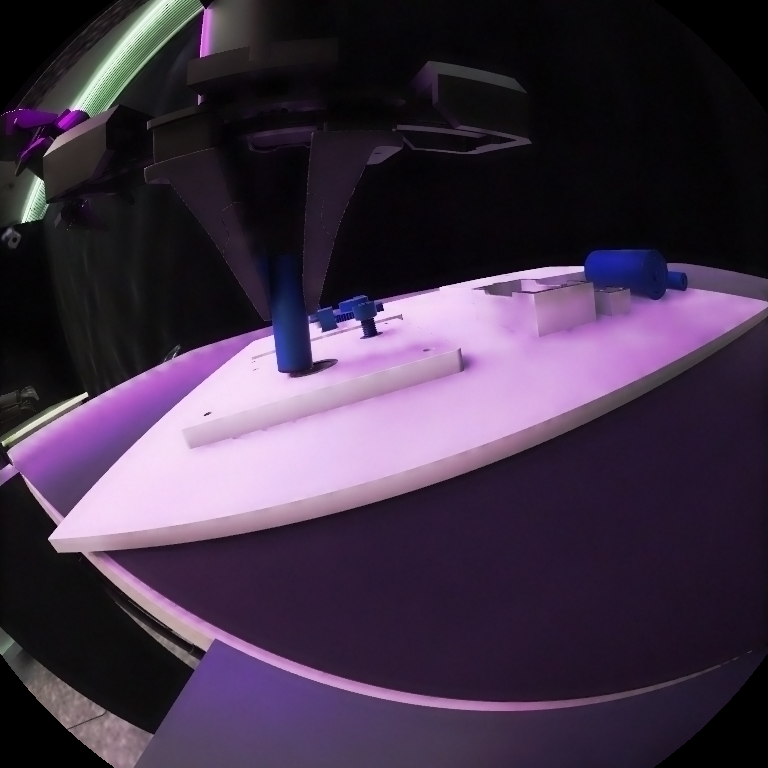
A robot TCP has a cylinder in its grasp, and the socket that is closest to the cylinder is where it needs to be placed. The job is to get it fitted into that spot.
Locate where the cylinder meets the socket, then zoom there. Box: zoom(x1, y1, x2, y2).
zoom(200, 240, 390, 430)
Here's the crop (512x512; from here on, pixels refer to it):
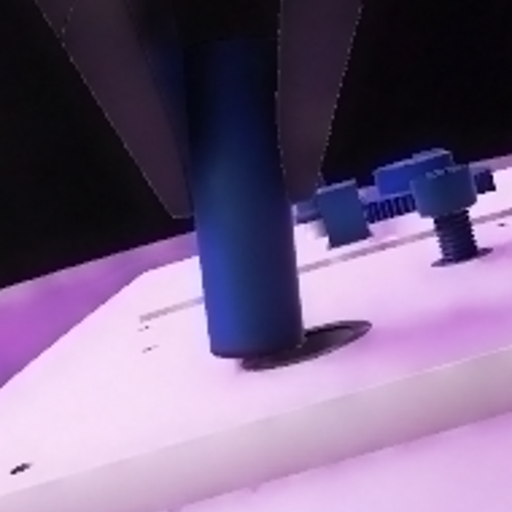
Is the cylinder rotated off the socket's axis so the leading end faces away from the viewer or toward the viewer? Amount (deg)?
2 degrees toward
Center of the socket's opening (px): (306, 343)
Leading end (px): (258, 348)
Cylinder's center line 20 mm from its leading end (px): (244, 225)
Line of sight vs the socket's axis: 77 degrees
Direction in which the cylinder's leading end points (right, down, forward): [0.06, 0.97, 0.25]
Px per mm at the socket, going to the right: 6.1
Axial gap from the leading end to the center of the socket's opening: 1.7 mm
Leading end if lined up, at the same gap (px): (303, 334)
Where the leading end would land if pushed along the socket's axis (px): (261, 358)
